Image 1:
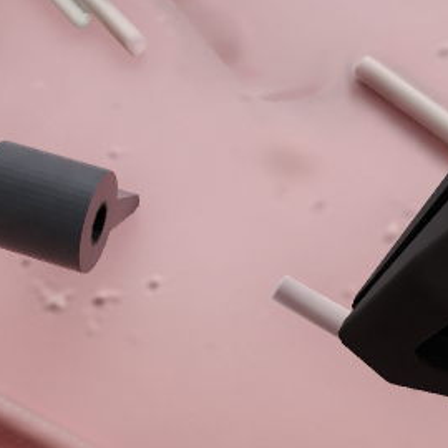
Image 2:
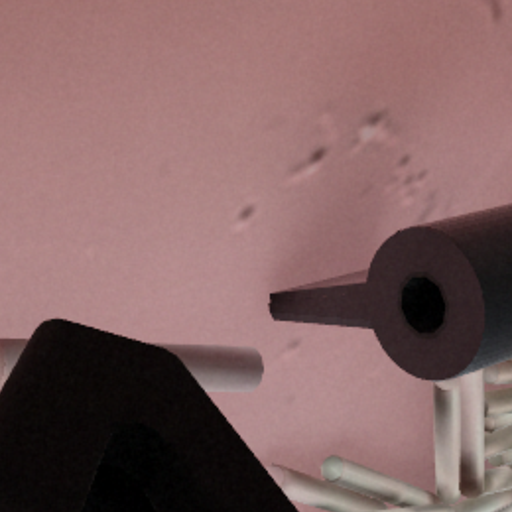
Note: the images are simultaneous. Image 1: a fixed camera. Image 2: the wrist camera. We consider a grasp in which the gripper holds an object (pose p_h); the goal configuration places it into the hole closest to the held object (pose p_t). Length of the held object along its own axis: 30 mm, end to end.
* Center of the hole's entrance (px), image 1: [99, 223]
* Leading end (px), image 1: [277, 286]
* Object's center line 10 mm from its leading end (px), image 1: [326, 315]
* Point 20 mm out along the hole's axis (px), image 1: [198, 252]
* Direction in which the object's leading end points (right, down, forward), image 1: [-0.87, -0.49, 0.00]
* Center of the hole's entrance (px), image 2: [422, 305]
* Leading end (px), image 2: [251, 369]
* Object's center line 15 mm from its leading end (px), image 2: [133, 366]
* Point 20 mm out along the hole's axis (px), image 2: [310, 337]
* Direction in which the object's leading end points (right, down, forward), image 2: [0.81, 0.02, 0.58]
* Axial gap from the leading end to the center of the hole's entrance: 36.0 mm
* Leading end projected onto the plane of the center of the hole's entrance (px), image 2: [469, 304]
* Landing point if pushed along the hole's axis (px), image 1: [86, 229]
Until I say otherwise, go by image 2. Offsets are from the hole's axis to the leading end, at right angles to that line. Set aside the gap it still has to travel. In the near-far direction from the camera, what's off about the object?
It's too near the camera.
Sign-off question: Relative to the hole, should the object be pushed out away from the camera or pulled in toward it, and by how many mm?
Out away from the camera, 7.5 mm
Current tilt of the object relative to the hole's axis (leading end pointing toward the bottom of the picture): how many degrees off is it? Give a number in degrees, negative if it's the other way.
14.0
